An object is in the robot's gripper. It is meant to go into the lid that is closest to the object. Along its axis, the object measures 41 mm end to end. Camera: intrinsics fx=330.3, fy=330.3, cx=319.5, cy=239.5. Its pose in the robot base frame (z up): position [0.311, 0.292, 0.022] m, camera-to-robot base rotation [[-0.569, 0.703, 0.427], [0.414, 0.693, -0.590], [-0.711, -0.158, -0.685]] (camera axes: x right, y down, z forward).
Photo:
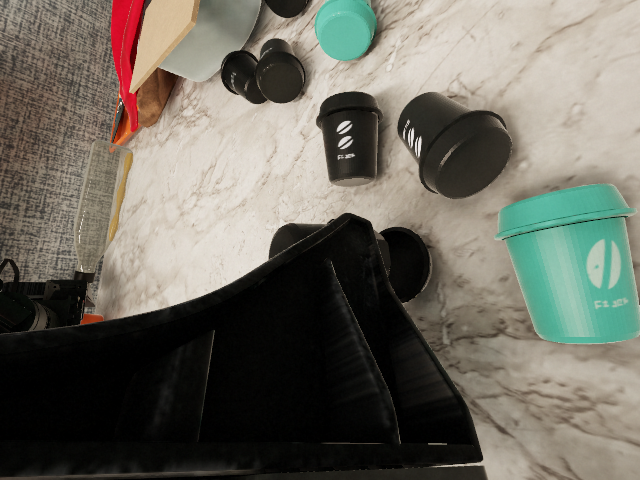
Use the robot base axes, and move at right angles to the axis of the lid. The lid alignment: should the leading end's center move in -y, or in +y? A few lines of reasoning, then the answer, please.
Move down in the image ≈ -1.1 mm, along [0.78, 0.63, 0.00]
Move away from the camera ≈ -1.9 mm, along [0.63, -0.78, 0.00]
y: -1.1 × 0.63 + -1.9 × -0.78 = 0.8 mm
Answer: +y
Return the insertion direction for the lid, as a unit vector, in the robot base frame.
[0.00, 0.00, -1.00]
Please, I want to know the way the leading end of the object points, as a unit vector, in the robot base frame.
[-0.16, 0.05, -0.99]
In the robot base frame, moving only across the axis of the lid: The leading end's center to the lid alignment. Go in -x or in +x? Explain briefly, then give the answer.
Move down in the image ≈ -1.1 mm, along [0.78, 0.63, 0.00]
Move away from the camera ≈ -1.9 mm, along [0.63, -0.78, 0.00]
x: -1.1 × 0.78 + -1.9 × 0.63 = -2.1 mm
Answer: -x
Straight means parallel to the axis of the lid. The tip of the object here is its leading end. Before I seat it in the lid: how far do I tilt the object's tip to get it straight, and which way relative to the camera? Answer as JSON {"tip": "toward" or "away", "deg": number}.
{"tip": "away", "deg": 8}
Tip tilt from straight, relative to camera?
8° toward the camera.
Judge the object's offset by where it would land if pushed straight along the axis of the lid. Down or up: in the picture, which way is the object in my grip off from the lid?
down
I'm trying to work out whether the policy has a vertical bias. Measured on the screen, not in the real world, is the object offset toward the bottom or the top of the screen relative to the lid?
Bottom
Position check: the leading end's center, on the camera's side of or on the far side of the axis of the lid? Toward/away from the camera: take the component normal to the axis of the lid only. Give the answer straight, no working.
Far side
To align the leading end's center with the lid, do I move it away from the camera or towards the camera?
Towards
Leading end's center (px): (364, 262)
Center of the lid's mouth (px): (392, 264)
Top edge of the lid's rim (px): (398, 230)
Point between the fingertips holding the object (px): (313, 237)
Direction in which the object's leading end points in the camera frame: [0.81, 0.08, 0.58]
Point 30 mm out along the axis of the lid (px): (350, 256)
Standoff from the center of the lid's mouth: 17.9 mm
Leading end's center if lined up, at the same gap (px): (368, 260)
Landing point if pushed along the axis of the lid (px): (388, 266)
